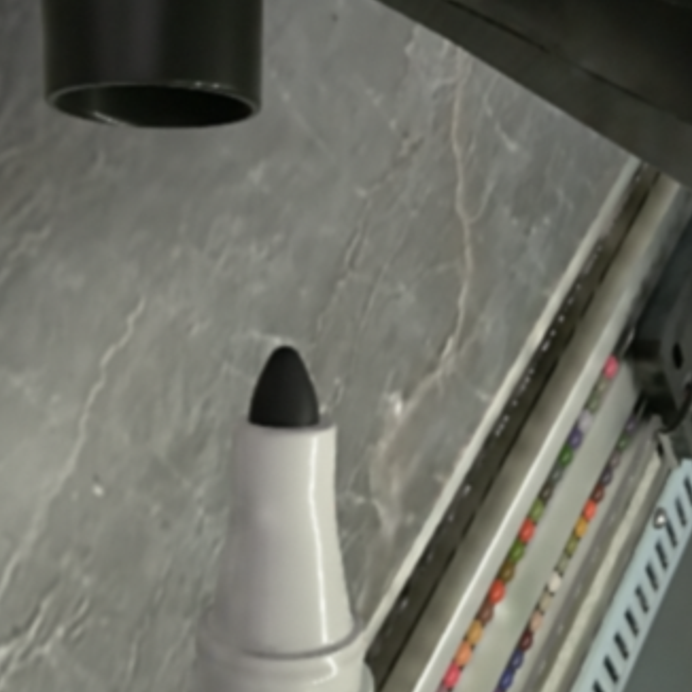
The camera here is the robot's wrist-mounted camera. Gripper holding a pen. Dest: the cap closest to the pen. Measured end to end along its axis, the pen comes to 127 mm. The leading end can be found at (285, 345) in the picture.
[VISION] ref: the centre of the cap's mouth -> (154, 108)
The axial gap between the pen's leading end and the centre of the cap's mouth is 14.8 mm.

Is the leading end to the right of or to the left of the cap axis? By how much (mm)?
right, 8 mm
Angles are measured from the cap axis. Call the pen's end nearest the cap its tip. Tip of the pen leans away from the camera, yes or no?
No
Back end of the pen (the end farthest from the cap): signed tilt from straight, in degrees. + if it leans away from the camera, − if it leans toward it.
6°
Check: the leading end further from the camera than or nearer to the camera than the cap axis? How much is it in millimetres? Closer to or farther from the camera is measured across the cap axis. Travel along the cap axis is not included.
nearer, 6 mm
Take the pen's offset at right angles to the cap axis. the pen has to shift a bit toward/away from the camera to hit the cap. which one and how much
away, 6 mm
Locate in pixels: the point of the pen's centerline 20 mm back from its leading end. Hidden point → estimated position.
(280, 628)
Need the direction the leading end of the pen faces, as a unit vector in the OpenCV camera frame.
[0.01, -0.94, -0.35]
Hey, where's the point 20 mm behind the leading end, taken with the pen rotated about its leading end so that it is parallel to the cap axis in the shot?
(278, 640)
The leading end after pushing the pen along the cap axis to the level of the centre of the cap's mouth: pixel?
(290, 91)
